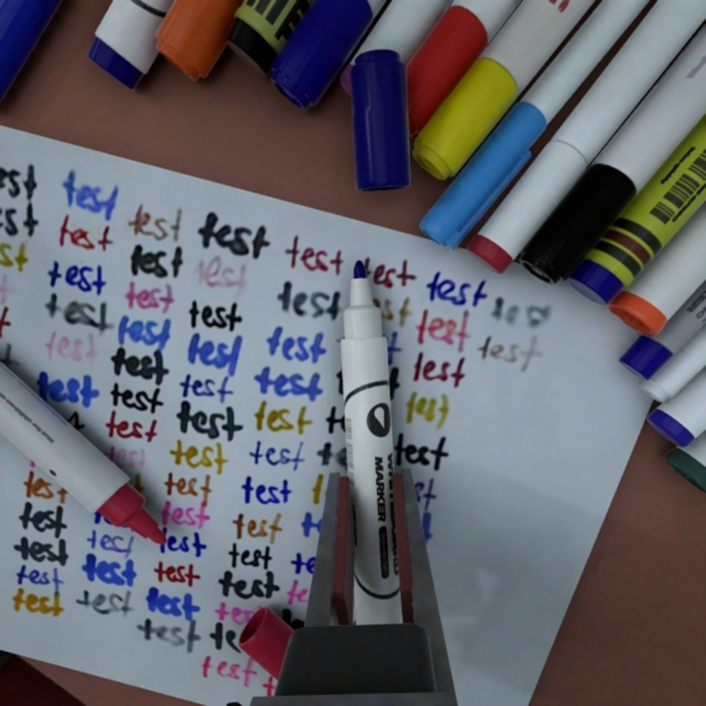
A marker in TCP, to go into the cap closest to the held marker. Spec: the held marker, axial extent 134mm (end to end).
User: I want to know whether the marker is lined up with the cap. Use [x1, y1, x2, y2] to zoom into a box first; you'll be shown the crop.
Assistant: [260, 140, 480, 360]
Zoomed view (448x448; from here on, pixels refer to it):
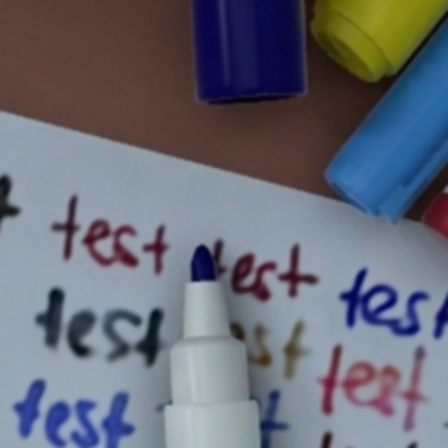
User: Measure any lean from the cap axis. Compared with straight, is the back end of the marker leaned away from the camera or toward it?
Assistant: Toward the camera
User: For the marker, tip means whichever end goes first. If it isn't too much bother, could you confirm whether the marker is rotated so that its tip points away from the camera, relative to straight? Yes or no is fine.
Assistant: Yes
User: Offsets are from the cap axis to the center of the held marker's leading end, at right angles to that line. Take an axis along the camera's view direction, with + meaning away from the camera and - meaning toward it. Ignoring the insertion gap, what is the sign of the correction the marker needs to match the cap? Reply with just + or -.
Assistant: -
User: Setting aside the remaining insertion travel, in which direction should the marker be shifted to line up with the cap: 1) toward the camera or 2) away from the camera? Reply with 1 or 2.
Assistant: 1
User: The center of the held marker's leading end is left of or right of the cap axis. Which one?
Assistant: left
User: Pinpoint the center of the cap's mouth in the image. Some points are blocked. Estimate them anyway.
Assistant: (251, 99)
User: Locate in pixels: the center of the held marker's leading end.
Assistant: (201, 243)
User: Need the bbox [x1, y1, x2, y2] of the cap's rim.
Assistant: [206, 94, 297, 104]
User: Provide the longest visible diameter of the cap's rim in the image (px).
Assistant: 91
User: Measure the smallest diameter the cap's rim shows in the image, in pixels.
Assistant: 7
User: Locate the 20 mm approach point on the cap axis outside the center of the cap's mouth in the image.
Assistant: (257, 237)
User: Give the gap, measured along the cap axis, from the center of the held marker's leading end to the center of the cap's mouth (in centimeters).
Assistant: 2.13
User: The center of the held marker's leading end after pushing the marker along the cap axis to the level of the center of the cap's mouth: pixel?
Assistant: (193, 109)
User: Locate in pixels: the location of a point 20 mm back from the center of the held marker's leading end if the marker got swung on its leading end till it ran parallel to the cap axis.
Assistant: (209, 360)
